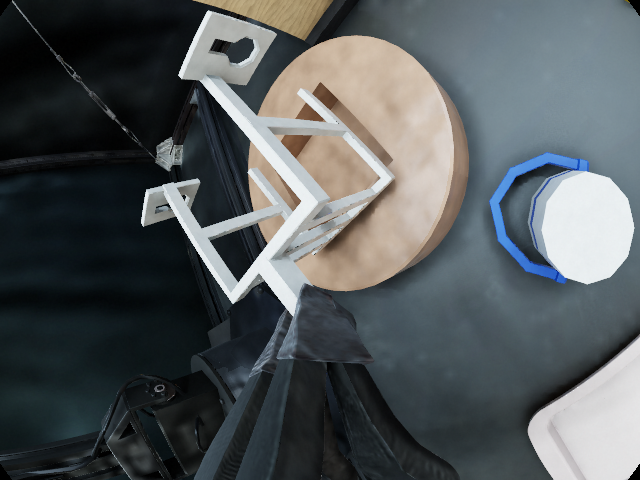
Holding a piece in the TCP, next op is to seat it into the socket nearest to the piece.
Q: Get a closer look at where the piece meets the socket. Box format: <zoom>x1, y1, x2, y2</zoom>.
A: <zoom>90, 30, 460, 400</zoom>
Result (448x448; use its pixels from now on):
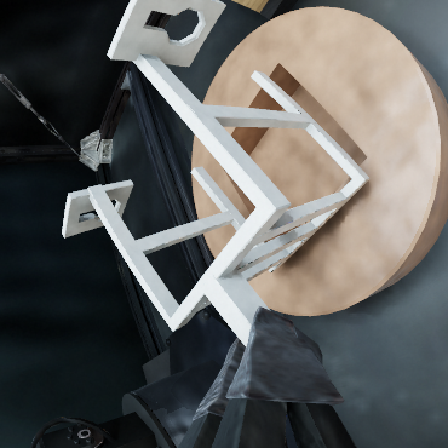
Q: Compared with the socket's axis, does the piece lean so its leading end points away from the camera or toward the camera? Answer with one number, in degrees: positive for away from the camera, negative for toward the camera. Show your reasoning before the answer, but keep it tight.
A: If it were straight, the piece would be seen about 45° from end-on
It's seen about 35° from end-on
Its tail end leans 45 - 35 = 10° toward the camera, so its leading end points away from the camera
Answer: 10
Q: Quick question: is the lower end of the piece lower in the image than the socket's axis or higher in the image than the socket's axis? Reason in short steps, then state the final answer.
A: Leading end at (270, 172), socket at (276, 156)
Gap along the axis ≈ 11.5 mm
Pushed straight in, it lands at (286, 173)
Its miss has a component of 16.5 px down in the image
Scale that way ≈ 1.92 px/mm
Offset = 16.5 / 1.92 = 8.6 mm
Answer: lower
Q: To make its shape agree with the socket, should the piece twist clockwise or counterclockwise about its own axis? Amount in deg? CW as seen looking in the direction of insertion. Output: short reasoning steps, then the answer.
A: Across its leading end, its midline runs from (228, 125) to (319, 228)
Matched to the socket, that would run from (227, 125) to (320, 228)
So it's rolled about 1° clockwise
Answer: counterclockwise, 1 degree
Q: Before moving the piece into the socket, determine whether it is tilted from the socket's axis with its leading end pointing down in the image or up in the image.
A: up
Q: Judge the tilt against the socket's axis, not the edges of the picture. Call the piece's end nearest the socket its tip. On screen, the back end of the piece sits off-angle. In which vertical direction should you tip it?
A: Up
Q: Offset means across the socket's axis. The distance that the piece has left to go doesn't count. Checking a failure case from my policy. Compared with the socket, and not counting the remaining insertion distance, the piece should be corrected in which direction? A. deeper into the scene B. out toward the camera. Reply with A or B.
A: A
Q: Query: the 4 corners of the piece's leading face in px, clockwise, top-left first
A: (263, 72), (370, 178), (277, 268), (199, 171)
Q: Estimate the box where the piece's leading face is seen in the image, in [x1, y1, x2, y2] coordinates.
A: [199, 72, 370, 268]
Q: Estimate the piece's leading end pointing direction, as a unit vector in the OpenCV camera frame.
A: [0.54, -0.30, 0.79]
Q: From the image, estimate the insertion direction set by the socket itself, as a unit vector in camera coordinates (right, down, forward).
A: [0.68, -0.13, 0.72]
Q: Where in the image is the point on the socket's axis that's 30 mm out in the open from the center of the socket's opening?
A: (231, 150)
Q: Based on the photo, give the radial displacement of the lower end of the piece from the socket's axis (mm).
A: 11.9 mm
